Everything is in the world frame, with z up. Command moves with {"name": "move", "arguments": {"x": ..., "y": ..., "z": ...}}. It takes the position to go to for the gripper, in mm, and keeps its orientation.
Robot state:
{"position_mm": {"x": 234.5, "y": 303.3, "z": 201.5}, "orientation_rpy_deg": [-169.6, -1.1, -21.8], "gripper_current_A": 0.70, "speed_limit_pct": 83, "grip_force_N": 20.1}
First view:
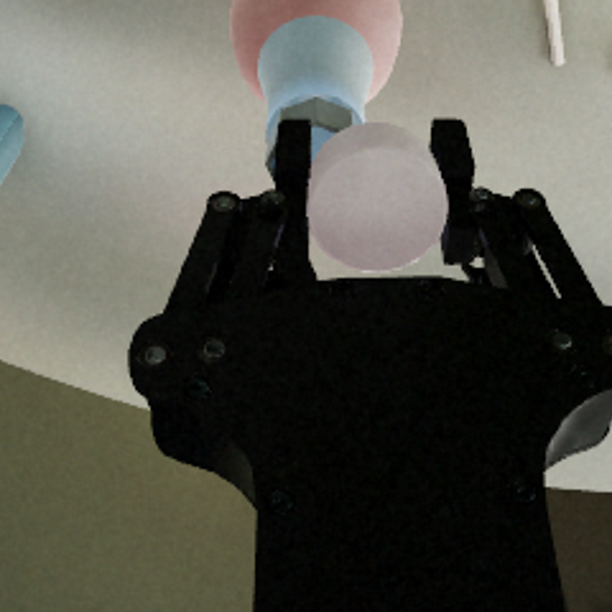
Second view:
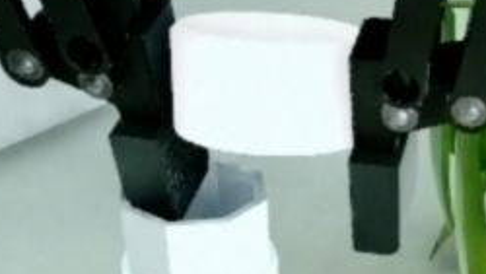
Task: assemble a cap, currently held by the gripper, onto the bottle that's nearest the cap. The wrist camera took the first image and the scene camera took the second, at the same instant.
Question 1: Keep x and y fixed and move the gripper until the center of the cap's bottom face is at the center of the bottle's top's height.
{"name": "move", "arguments": {"x": 234.5, "y": 303.3, "z": 189.9}}
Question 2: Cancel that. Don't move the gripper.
{"name": "move", "arguments": {"x": 234.5, "y": 303.3, "z": 201.5}}
